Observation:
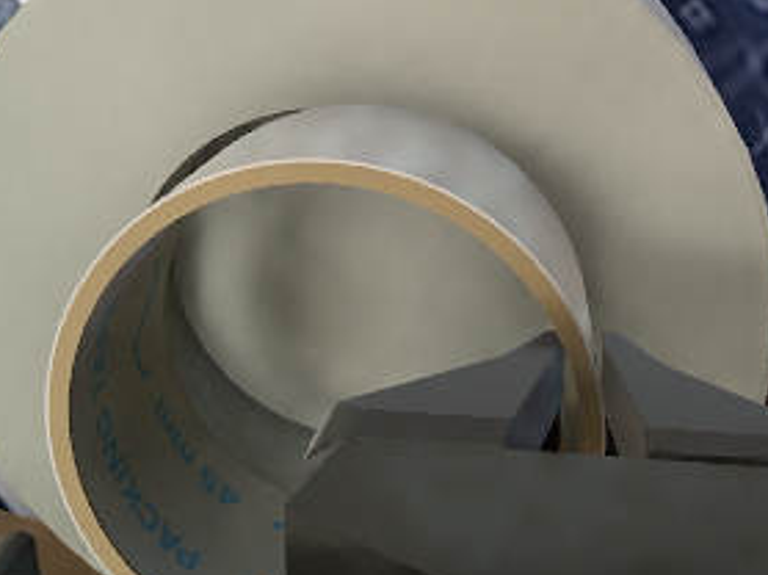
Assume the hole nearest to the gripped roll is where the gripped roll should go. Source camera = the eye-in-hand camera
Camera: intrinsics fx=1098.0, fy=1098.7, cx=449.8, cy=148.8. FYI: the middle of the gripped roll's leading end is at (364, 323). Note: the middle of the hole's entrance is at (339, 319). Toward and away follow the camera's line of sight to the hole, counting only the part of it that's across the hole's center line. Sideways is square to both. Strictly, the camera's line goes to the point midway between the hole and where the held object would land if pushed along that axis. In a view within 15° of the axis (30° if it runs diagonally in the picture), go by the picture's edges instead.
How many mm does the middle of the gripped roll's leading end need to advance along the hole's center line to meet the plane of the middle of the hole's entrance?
6.4 mm
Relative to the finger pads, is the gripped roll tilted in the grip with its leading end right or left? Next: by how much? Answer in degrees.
left, 4°
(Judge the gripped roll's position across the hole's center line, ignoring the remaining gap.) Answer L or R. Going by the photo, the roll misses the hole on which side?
R
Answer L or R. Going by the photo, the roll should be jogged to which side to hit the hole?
L
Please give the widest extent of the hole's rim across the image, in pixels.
438 px
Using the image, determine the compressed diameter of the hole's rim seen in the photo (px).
392 px
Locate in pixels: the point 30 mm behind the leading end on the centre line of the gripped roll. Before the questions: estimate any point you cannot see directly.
(338, 391)
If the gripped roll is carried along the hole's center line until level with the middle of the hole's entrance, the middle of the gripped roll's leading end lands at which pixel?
(370, 309)
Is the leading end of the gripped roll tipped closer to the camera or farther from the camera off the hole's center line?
farther
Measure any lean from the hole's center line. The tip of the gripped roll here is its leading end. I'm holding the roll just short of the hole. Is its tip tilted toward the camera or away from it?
Away from the camera.
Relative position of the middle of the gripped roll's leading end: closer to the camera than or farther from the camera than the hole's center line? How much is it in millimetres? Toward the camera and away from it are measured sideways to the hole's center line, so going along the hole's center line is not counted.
closer, 4.6 mm
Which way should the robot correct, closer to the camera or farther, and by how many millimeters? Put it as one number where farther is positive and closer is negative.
+4.6 mm
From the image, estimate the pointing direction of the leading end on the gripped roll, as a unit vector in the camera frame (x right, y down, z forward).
[0.06, -0.21, 0.98]
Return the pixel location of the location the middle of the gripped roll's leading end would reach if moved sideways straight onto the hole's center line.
(332, 334)
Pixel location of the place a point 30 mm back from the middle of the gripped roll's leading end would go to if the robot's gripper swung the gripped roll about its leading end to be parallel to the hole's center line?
(332, 406)
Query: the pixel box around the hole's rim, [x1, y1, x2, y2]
[126, 108, 557, 507]
